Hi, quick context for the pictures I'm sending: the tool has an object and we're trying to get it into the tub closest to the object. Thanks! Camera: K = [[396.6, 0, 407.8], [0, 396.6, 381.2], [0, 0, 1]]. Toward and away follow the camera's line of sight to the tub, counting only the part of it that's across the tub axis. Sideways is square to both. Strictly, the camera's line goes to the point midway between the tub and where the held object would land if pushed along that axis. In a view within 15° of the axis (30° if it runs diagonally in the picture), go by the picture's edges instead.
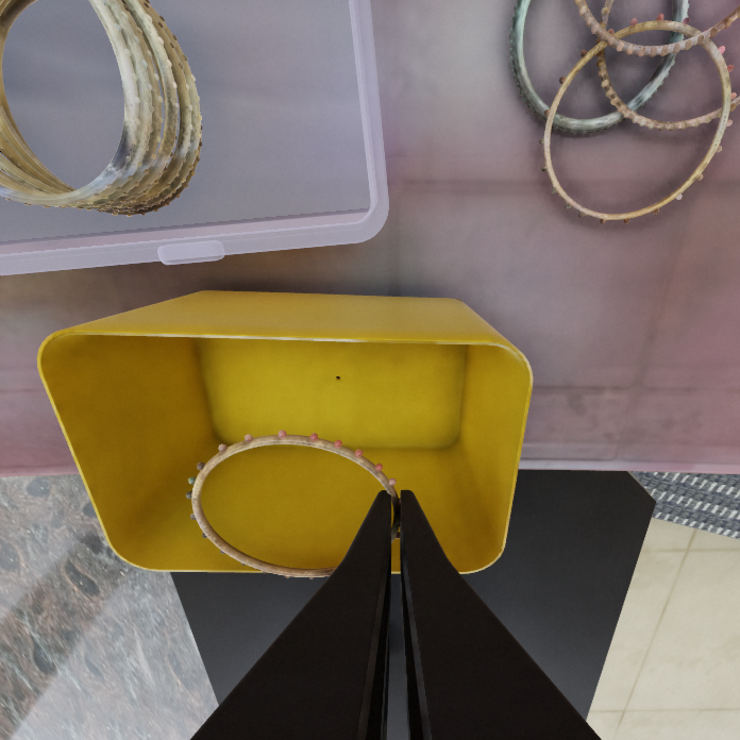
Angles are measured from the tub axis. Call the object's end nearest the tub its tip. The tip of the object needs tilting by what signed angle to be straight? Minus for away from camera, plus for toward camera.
-7°
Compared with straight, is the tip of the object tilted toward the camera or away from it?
The tip is tilted 7° toward the camera.
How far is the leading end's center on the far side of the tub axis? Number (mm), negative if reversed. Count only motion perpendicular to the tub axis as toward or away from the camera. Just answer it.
5
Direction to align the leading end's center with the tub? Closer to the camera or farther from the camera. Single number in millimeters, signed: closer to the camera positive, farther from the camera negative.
5
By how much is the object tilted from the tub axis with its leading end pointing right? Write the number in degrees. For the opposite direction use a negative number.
-3
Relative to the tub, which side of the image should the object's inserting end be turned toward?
Right
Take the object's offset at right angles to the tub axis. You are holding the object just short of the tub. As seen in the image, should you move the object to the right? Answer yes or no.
No
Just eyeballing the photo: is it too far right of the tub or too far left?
It's too far right.
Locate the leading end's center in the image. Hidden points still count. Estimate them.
[300, 510]
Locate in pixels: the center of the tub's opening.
[299, 470]
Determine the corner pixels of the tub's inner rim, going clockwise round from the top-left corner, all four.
[30, 331], [534, 344], [495, 571], [120, 566]
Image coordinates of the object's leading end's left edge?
[189, 484]
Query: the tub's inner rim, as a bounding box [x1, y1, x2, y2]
[30, 331, 534, 571]
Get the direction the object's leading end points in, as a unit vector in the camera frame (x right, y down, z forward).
[-0.02, -0.53, 0.85]
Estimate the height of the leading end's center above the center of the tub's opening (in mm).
10 mm
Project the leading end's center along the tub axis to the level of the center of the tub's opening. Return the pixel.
[308, 486]
